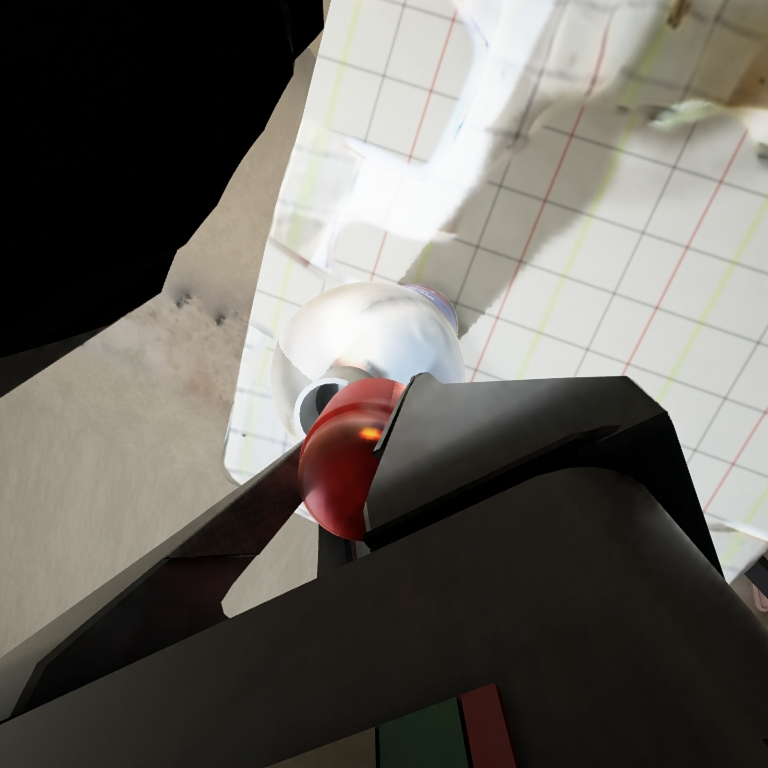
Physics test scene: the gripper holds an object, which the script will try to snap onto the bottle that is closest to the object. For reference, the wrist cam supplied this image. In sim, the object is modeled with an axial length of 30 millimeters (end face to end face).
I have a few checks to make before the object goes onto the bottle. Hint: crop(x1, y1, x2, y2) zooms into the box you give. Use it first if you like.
crop(190, 270, 500, 580)
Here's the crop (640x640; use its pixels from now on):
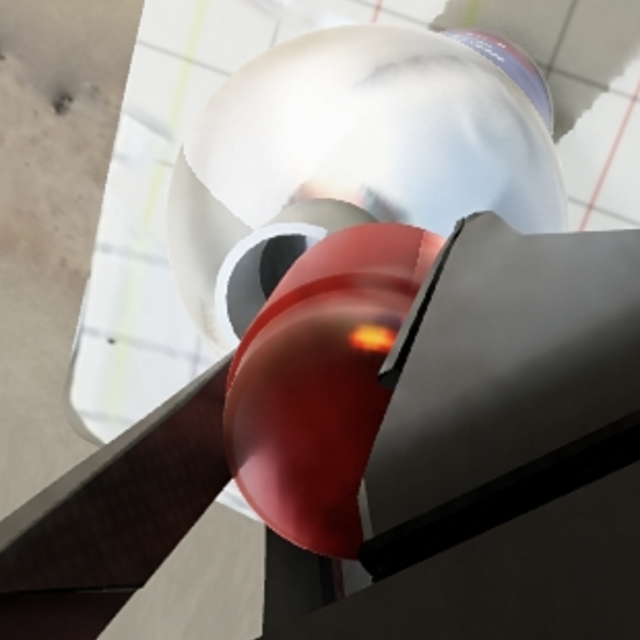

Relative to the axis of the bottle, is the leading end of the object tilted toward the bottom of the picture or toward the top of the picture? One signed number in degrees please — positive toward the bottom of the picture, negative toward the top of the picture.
-1

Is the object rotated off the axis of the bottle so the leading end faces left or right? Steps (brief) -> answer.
Leading end at (388, 330)
30 mm back along its center line: (355, 449)
If it were straight, that would be at (327, 440)
The difference has a component of 27.4 px right
At about 10.85 px/mm, that's 27.4 / 10.85 = 2.5 mm
Its back end leans asin(2.5 / 30) = 5° that way, so its leading end points left
Final answer: Left
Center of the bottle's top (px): (296, 305)
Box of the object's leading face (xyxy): [275, 219, 504, 435]
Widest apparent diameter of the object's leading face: 230 px
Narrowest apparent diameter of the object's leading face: 213 px
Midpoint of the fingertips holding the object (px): (382, 320)
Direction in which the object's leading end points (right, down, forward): [0.09, -0.26, 0.96]
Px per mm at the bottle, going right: 7.4
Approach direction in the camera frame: [0.17, -0.23, 0.96]
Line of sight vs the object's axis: 22°
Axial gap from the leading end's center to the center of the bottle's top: 6.3 mm
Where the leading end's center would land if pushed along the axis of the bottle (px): (397, 314)
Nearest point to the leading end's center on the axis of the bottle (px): (282, 320)
